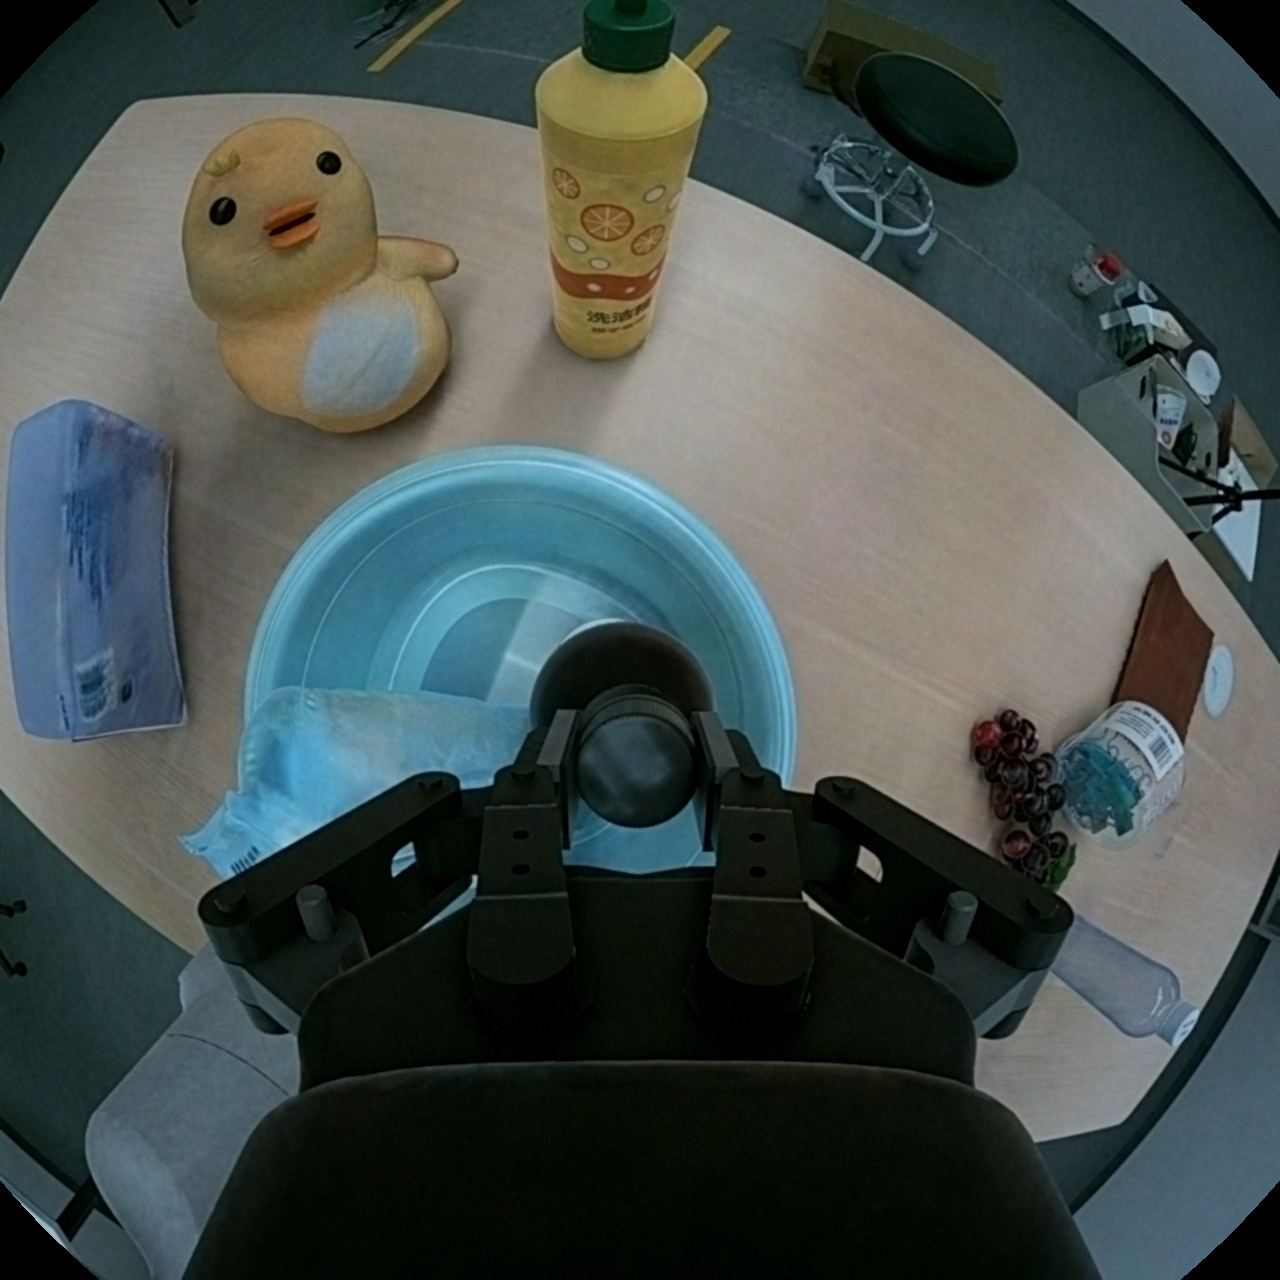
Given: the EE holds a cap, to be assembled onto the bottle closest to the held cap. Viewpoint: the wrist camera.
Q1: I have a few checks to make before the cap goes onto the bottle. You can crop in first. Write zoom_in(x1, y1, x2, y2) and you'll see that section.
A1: zoom_in(540, 640, 750, 850)
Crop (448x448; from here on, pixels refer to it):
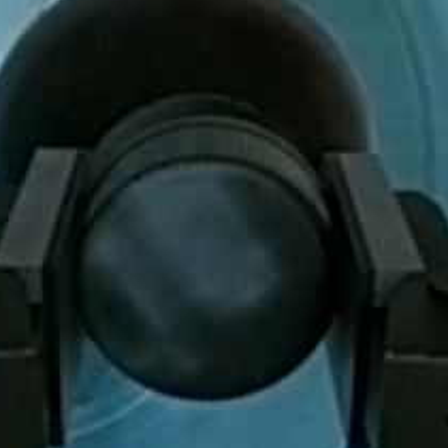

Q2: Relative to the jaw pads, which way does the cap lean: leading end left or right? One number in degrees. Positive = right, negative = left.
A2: 0

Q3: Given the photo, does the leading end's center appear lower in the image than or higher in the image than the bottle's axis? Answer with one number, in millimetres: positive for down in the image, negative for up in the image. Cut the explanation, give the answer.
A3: 0.1

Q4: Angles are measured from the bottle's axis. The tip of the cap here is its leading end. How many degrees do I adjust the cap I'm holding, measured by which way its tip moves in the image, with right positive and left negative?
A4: -5°

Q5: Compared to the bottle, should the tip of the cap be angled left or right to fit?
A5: Left.

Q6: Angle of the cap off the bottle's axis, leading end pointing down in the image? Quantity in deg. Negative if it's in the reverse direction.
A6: -5

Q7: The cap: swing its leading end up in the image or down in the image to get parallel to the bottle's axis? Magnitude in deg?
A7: down, 5 degrees

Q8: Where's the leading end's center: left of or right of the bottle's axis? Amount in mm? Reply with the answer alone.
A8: right, 0.5 mm
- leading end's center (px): (207, 236)
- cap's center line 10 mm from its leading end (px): (207, 263)
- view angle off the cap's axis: 19 degrees
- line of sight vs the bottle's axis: 14 degrees
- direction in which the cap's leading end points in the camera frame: [0.00, -0.14, 0.99]
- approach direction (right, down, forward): [-0.09, -0.06, 0.99]

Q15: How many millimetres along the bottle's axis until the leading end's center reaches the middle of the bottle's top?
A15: Unclear from nearly end-on: probably 2 to 19 mm. A side view would help.
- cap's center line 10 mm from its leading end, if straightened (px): (214, 257)
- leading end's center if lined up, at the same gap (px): (203, 235)
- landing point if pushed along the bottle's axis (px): (200, 215)
